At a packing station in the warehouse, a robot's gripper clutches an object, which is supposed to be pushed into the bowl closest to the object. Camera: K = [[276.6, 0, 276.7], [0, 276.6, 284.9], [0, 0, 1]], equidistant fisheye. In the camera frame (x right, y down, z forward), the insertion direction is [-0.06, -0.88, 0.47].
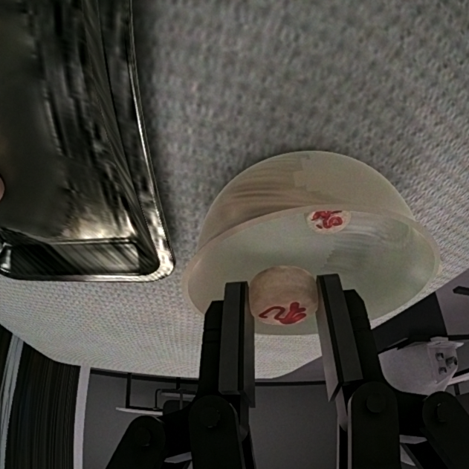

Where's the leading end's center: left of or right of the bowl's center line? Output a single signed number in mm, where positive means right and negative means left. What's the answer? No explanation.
-12.4
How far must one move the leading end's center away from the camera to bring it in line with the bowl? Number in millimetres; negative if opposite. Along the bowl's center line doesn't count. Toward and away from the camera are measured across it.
29.5
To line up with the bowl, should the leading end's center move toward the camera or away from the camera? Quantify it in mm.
29.5 mm away
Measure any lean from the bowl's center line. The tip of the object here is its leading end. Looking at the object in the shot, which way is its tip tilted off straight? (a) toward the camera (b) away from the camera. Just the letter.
b
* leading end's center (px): (282, 284)
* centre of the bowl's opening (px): (314, 296)
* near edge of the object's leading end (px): (278, 263)
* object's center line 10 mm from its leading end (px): (284, 308)
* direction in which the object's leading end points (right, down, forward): [-0.05, -0.81, 0.58]
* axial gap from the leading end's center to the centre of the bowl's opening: 7.7 mm
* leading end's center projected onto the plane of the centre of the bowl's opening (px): (281, 266)
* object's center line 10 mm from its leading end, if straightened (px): (284, 310)
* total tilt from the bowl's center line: 7°
